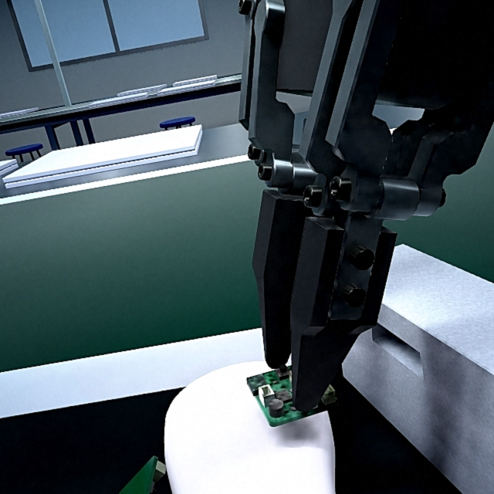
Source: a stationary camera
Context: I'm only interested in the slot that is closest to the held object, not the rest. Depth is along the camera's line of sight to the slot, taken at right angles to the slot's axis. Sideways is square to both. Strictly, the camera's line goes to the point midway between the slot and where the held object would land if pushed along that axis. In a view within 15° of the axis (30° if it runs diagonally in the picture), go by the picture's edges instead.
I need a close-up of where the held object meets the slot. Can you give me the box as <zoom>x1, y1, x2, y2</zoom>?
<zoom>214, 180, 494, 460</zoom>
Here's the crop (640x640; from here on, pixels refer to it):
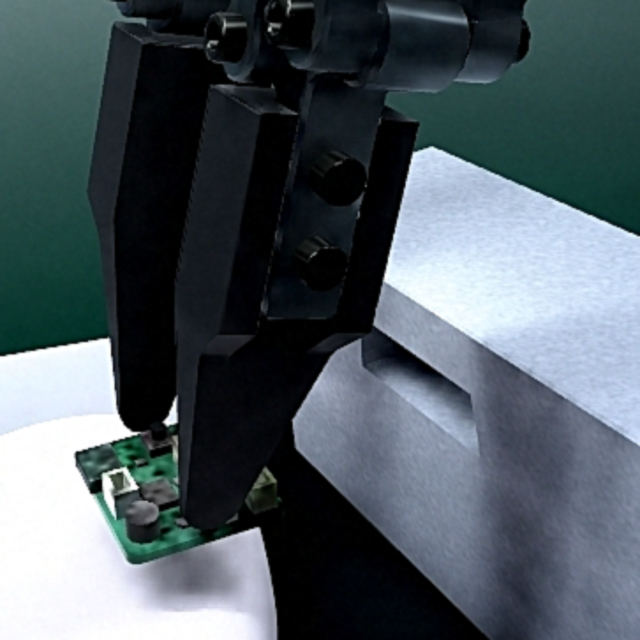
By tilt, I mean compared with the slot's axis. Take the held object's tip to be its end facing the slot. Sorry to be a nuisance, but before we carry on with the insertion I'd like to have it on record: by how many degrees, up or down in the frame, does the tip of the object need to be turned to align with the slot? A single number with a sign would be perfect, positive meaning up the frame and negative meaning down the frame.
+5°
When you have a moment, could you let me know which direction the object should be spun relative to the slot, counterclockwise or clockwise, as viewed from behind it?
Counterclockwise
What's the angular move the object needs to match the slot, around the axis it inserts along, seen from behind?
2 degrees counterclockwise
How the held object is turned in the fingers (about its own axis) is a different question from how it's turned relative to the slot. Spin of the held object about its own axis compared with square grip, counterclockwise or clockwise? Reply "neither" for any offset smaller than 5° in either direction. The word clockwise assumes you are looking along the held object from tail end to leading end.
neither
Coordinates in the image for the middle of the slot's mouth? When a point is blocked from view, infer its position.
(414, 380)
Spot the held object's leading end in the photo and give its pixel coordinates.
(248, 449)
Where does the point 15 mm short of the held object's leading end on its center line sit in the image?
(151, 478)
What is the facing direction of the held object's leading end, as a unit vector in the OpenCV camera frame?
[0.95, -0.20, 0.25]
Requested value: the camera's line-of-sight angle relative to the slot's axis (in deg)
62
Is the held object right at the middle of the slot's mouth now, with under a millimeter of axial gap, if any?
No
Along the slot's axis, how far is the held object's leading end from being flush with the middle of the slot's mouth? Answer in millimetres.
29 mm
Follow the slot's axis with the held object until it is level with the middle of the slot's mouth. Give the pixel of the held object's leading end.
(415, 382)
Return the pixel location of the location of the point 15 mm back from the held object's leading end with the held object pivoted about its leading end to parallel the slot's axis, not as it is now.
(154, 487)
